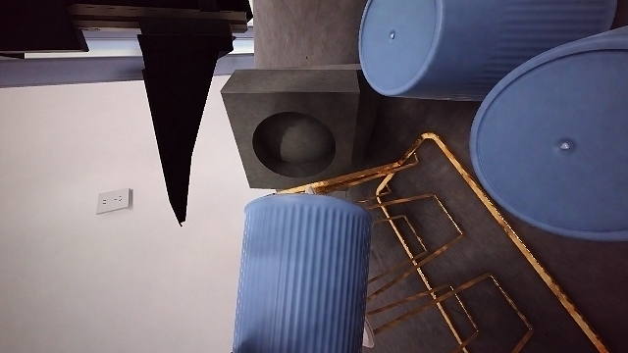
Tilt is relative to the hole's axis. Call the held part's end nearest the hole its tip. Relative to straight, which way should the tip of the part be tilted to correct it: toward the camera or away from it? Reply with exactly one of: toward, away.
away
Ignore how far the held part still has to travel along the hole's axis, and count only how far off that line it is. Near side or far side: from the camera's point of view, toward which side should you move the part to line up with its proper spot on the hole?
Far side
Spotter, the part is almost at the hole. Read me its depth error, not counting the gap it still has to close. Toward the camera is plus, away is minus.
+32.6 mm
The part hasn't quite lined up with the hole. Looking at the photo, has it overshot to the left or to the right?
It has overshot to the right.
